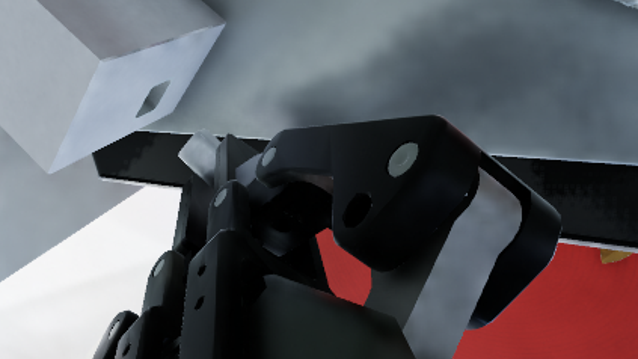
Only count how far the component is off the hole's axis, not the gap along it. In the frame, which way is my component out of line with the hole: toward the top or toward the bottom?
bottom
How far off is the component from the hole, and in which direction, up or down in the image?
1.7 mm down
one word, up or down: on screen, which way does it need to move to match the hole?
up
